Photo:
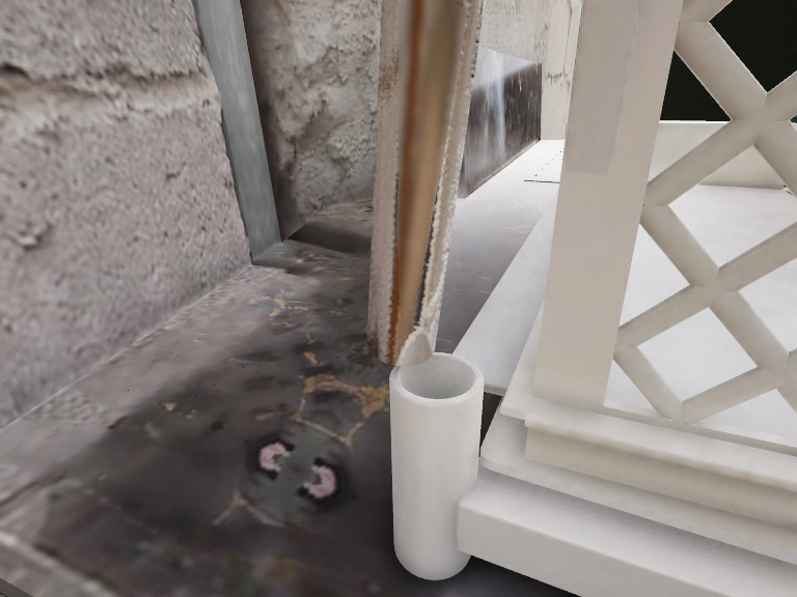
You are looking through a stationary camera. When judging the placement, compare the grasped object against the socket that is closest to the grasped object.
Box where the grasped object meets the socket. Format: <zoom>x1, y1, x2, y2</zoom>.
<zoom>220, 160, 530, 470</zoom>
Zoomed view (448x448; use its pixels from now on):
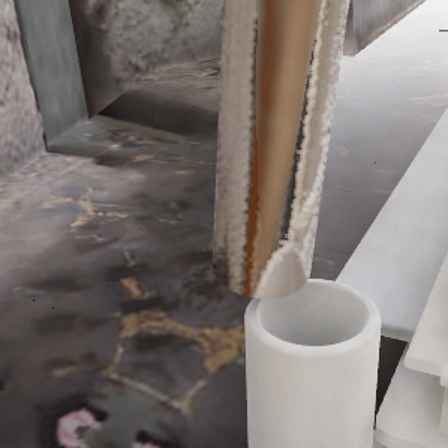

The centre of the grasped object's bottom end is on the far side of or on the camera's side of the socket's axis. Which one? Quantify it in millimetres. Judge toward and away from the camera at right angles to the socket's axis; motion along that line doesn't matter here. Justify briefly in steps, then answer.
Leading end at [261, 266], socket at [312, 311]
Gap along the axis ≈ 3.2 mm
Pushed straight in, it lands at [261, 283]
Its miss has a component of 27.7 px away from the camera
Scale that way ≈ 3.5 px/mm
Offset = 27.7 / 3.5 = 7.9 mm
=> Far side, 7.9 mm

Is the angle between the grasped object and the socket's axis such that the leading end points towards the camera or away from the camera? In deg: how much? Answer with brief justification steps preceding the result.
If it were straight, the grasped object would be seen about 60° from end-on
It's seen about 52° from end-on
Its tail end leans 60 - 52 = 8° towards the camera, so its leading end points away from the camera
=> Away, 8°

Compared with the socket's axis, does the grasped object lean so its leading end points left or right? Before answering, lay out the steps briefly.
Leading end at [261, 266]
30 mm back along its center line: [277, 91]
If it were straight, that would be at [258, 80]
The difference has a component of 19.9 px right
At about 7.27 px/mm, that's 19.9 / 7.27 = 2.7 mm
Its tail end leans asin(2.7 / 30) = 5° that way, so its leading end points left
=> Left

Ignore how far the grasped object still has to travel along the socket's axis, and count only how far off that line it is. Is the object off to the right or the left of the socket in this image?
The left

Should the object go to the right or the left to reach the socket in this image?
The right

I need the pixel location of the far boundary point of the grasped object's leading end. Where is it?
[263, 237]

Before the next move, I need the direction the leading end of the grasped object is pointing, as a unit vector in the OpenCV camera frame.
[-0.07, 0.84, 0.54]

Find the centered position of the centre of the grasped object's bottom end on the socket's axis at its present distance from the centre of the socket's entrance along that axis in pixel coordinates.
[313, 293]

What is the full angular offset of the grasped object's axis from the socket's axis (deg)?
10°
